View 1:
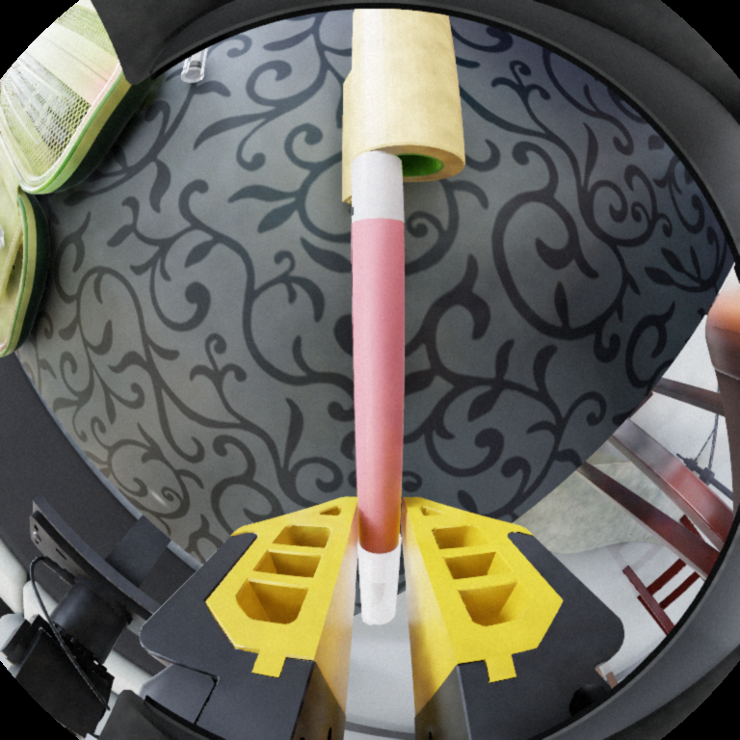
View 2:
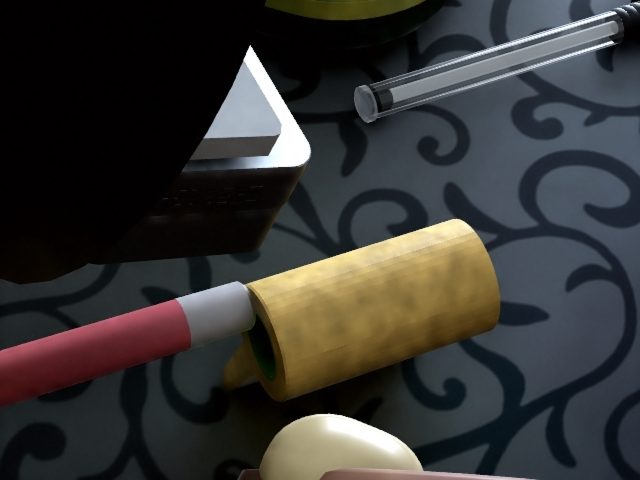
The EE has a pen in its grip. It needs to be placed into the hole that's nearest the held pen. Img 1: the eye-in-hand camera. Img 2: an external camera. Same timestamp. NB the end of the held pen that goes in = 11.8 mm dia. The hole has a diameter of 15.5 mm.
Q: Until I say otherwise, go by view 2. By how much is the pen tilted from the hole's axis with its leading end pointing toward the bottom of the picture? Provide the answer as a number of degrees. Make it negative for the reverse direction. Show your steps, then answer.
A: Leading end at (247, 304)
50 mm back along its center line: (33, 369)
If it were straight, that would be at (32, 372)
The difference has a component of 2.7 px toward the top of the picture
At about 4.68 px/mm, that's 2.7 / 4.68 = 0.6 mm
Its tail end leans asin(0.6 / 50) = 1° that way, so its leading end points toward the bottom of the picture
Final answer: 1

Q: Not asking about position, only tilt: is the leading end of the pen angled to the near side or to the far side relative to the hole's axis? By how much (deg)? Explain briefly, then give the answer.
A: If it were straight, the pen would be seen about 74° from end-on
It's seen about 73° from end-on
Its tail end leans 74 - 73 = 1° to the near side, so its leading end points to the far side
Final answer: 1° to the far side

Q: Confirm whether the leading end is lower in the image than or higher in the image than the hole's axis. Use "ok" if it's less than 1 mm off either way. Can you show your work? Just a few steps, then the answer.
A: Leading end at (247, 304), hole at (260, 343)
Gap along the axis ≈ 0.3 mm
Pushed straight in, it lands at (248, 303)
Its miss has a component of 42.1 px toward the top of the picture
Scale that way ≈ 4.46 px/mm
Offset = 42.1 / 4.46 = 9.4 mm
Final answer: higher
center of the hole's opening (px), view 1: (408, 166)
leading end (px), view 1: (376, 158)
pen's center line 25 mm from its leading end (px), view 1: (378, 263)
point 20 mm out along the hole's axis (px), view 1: (409, 243)
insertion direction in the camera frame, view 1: [-0.01, -0.96, -0.27]
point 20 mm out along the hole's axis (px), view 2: (177, 371)
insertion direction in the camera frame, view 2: [0.90, -0.28, 0.32]
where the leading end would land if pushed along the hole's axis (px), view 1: (376, 157)

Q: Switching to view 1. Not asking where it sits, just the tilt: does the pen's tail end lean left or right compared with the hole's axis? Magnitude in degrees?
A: 0°

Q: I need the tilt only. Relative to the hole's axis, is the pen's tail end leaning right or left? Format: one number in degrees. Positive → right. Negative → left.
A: 0
